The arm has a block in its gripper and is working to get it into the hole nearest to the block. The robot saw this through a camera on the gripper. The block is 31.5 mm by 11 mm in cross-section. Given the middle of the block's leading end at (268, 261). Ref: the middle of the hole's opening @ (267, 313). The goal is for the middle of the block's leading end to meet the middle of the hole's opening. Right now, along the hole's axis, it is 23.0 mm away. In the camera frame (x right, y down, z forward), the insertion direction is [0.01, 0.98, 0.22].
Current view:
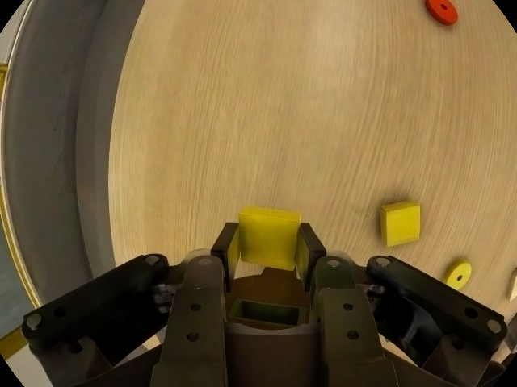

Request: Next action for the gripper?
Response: Swing the block's rear end 7° farther from the camera, pivoting on its leading end. Twist it 4° counterclockwise, as seen from its rear end. Move the block 20 mm closer to the camera. Then guide it straight in.

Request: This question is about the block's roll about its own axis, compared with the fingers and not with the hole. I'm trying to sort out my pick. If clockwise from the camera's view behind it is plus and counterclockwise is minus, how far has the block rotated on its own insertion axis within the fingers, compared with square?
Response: 16°

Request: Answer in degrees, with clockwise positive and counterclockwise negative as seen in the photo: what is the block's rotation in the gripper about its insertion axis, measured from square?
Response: +16°
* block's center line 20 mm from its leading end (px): (269, 232)
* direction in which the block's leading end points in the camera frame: [0.00, 0.94, 0.33]
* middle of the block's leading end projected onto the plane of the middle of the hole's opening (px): (268, 291)
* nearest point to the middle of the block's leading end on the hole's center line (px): (268, 281)
